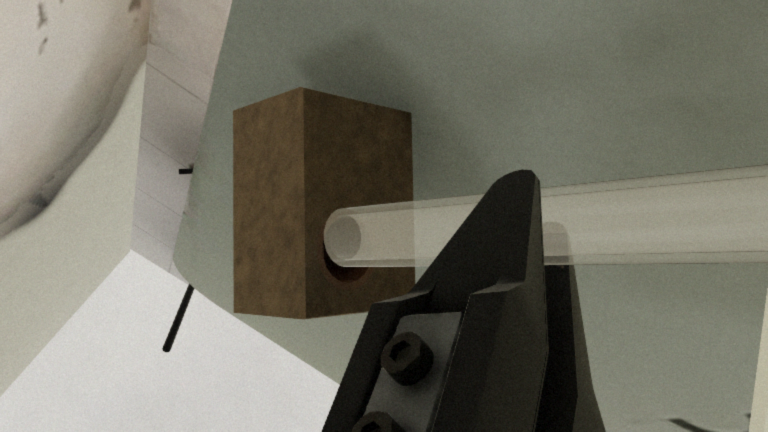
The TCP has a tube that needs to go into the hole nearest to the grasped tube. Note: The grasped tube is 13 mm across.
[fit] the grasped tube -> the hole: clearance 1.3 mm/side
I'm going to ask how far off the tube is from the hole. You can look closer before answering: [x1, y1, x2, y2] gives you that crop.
[180, 70, 500, 390]
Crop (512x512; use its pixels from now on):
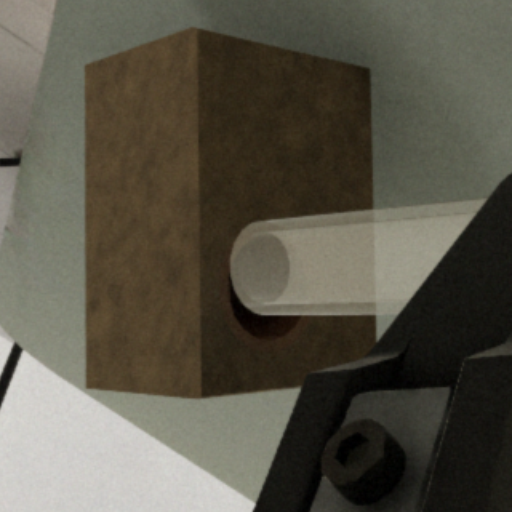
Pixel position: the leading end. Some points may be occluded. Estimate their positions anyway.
[264, 267]
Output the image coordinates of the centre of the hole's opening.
[269, 287]
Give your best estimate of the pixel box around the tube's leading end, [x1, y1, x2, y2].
[230, 221, 296, 314]
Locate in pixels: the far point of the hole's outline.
[307, 285]
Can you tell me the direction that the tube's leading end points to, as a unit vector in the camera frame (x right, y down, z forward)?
[-0.75, 0.06, 0.66]
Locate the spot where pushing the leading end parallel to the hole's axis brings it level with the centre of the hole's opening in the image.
[231, 269]
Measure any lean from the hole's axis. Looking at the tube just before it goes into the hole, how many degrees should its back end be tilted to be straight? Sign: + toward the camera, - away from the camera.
+3°
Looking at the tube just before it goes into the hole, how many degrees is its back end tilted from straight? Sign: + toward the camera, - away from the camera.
-3°
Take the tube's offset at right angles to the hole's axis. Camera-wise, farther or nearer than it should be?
Nearer
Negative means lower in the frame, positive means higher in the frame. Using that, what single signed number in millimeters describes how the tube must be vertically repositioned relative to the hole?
-2.8 mm
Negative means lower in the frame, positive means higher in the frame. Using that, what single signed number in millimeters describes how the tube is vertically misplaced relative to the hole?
+2.8 mm
